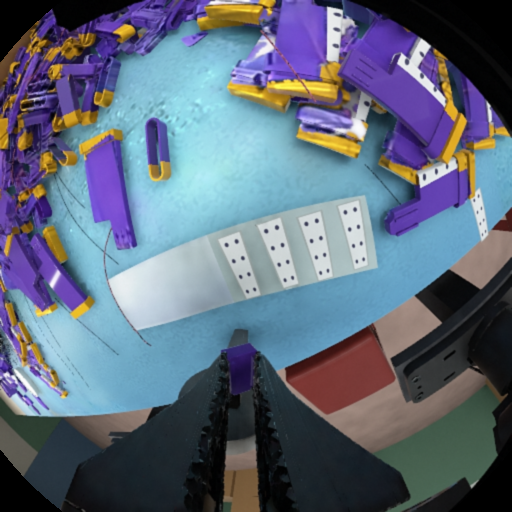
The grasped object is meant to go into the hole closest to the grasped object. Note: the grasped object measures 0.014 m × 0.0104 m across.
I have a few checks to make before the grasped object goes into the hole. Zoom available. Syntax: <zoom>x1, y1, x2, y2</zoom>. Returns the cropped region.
<zoom>190, 340, 310, 460</zoom>
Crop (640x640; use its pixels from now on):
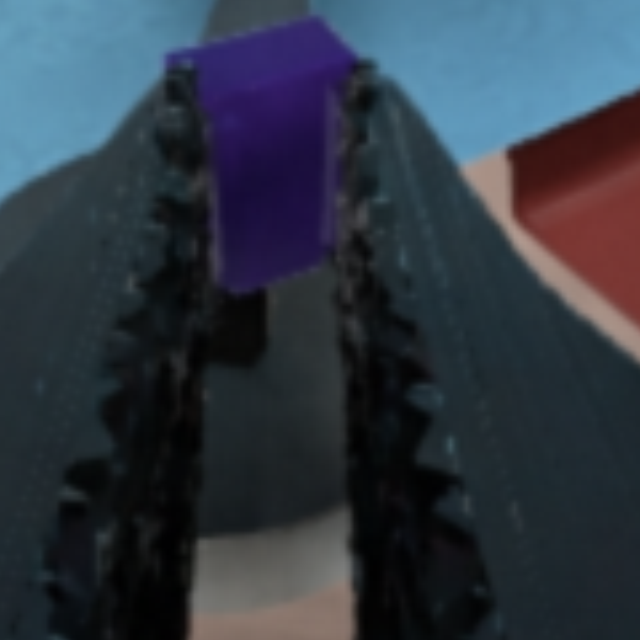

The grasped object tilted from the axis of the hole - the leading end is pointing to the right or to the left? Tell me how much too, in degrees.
1° left

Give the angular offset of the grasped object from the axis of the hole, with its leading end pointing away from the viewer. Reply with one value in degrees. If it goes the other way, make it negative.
-5

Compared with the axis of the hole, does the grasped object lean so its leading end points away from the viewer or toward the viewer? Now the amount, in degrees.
5° toward

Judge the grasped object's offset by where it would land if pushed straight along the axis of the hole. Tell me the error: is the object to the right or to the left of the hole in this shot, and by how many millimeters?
To the right, 6.4 millimeters

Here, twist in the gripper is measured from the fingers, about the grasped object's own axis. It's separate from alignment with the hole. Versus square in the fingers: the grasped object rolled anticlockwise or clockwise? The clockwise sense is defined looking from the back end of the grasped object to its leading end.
Anticlockwise

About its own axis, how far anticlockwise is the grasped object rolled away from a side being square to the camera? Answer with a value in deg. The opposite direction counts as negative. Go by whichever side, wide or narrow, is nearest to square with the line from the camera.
25

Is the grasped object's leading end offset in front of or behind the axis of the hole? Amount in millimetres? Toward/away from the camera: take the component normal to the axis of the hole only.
2.9 mm in front

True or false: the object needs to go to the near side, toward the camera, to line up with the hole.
False

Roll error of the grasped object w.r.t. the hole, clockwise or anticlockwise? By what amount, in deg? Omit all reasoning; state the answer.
33° anticlockwise

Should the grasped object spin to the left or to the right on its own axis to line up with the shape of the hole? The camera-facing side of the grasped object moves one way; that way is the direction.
Left

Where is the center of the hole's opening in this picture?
(194, 314)

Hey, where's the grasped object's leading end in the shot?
(261, 259)

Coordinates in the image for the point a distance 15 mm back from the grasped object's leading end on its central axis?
(261, 138)

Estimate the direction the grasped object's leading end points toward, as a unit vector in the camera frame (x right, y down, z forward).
[-0.04, 0.97, 0.23]

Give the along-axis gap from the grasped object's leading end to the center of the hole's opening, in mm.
12.7

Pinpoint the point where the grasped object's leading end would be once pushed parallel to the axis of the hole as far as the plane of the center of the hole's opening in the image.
(263, 335)

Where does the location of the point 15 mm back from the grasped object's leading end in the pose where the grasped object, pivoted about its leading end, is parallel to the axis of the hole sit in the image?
(259, 150)
